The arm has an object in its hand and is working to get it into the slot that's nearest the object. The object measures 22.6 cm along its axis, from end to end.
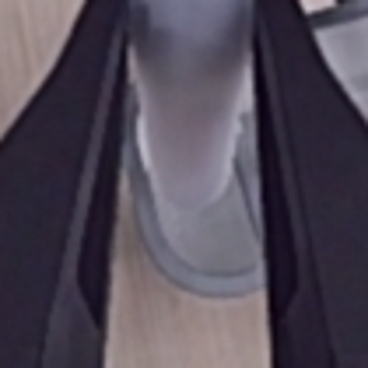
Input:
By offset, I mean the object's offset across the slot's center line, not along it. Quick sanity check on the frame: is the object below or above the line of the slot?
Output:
Below
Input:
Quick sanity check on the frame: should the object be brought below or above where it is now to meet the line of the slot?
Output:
Above
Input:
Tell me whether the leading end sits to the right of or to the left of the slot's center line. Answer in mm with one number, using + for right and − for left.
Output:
-0.2
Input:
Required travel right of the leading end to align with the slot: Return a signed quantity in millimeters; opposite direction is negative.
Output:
0.2
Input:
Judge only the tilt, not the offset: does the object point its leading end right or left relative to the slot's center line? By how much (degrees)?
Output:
left, 1 deg
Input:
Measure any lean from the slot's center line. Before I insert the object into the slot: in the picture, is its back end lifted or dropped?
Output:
Lifted
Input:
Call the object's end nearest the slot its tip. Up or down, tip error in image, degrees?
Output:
Down 5°
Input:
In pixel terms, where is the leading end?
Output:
(190, 170)
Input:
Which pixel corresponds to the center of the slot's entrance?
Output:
(191, 170)
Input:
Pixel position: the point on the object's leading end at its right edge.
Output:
(229, 170)
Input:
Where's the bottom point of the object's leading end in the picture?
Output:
(189, 211)
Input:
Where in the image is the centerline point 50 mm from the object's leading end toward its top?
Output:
(190, 120)
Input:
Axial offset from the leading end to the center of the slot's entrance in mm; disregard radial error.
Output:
Hard to tell from nearly end-on: roughly 0 to 21 mm. A look from the side would help.
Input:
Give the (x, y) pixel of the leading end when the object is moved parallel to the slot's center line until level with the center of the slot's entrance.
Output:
(190, 175)
